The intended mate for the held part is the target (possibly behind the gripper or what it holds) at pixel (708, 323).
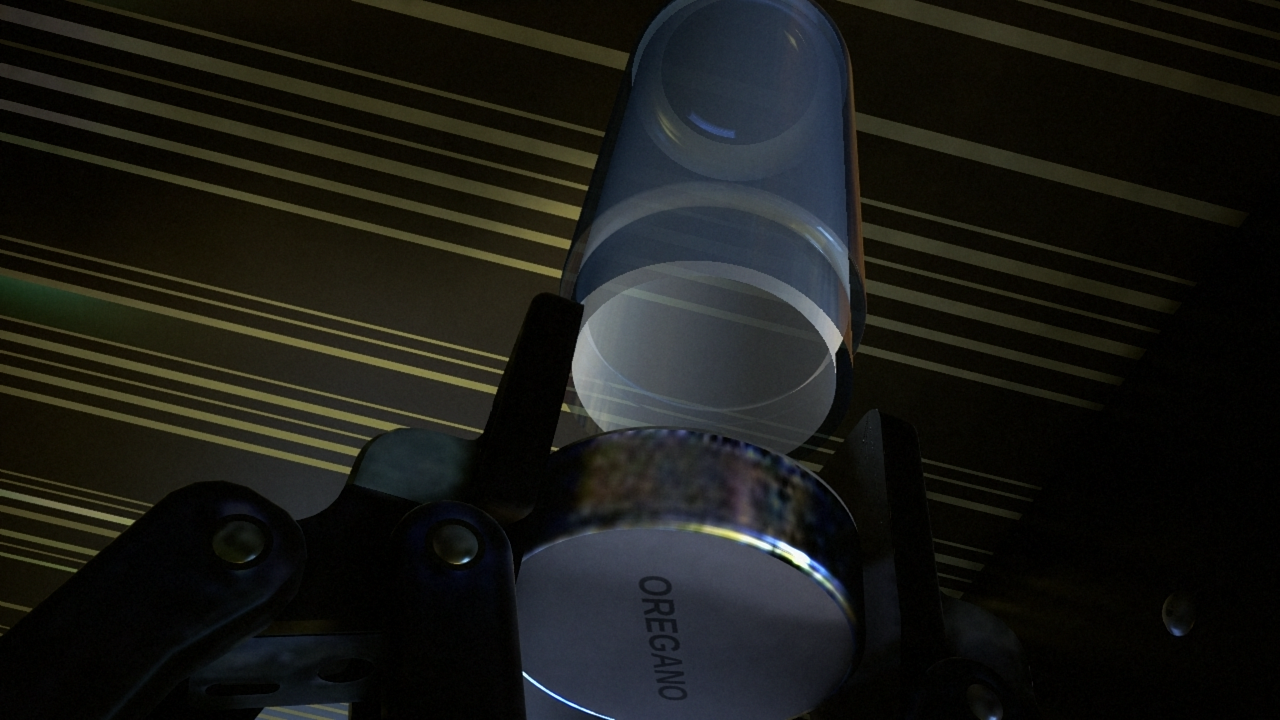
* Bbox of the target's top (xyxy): [560, 196, 861, 429]
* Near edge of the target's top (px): (724, 195)
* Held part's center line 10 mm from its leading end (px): (672, 615)
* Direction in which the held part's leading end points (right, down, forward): [0.12, -0.67, 0.73]
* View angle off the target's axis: 39.7 degrees
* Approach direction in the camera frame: [0.13, -0.66, 0.74]
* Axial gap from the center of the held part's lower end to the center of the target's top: 30.4 mm
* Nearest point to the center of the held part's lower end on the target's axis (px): (689, 487)
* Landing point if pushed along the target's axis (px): (700, 383)
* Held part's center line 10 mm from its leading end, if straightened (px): (672, 614)

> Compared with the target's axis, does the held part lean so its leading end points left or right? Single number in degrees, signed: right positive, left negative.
-0.4

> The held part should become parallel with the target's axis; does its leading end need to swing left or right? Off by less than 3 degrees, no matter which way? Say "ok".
ok

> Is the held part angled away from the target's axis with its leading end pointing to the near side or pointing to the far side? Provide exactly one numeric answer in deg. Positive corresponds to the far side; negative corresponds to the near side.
-0.7

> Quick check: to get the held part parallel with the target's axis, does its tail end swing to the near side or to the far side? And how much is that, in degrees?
Near side, 0.7 degrees

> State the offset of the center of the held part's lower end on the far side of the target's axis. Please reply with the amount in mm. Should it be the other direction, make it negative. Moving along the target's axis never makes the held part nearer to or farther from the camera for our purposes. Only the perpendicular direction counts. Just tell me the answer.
+11.5
